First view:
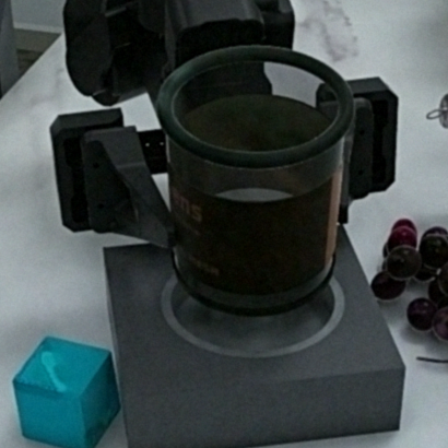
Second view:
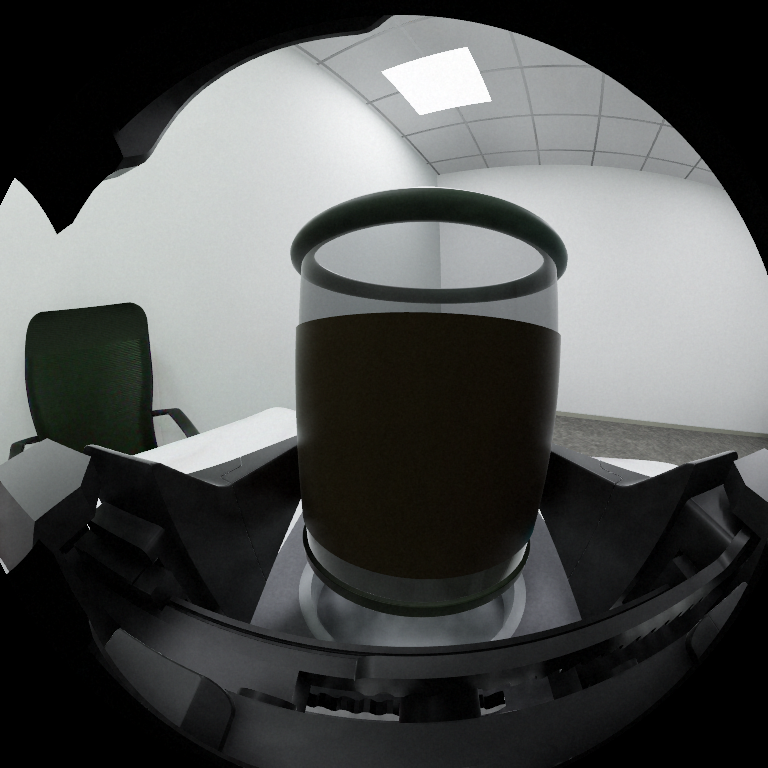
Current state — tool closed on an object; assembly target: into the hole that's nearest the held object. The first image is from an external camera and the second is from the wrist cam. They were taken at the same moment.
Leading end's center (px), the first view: (253, 259)
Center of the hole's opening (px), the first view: (252, 299)
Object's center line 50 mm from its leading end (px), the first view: (254, 184)
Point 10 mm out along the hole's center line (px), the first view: (252, 283)
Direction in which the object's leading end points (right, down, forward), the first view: [0.02, 0.72, 0.70]
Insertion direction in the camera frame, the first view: [0.01, 0.80, 0.60]
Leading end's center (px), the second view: (416, 536)
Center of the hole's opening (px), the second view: (413, 579)
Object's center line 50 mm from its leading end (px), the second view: (425, 406)
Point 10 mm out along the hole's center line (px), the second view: (415, 564)
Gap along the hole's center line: 25.4 mm
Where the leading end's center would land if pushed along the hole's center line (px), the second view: (413, 578)
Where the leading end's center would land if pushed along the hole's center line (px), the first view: (253, 299)
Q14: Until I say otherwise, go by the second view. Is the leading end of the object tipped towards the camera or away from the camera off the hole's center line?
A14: Towards
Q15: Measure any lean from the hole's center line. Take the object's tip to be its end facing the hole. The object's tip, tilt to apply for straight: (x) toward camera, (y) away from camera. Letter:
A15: y
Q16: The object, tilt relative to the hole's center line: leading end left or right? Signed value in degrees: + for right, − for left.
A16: -1
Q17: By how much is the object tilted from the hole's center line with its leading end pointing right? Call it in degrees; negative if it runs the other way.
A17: -1
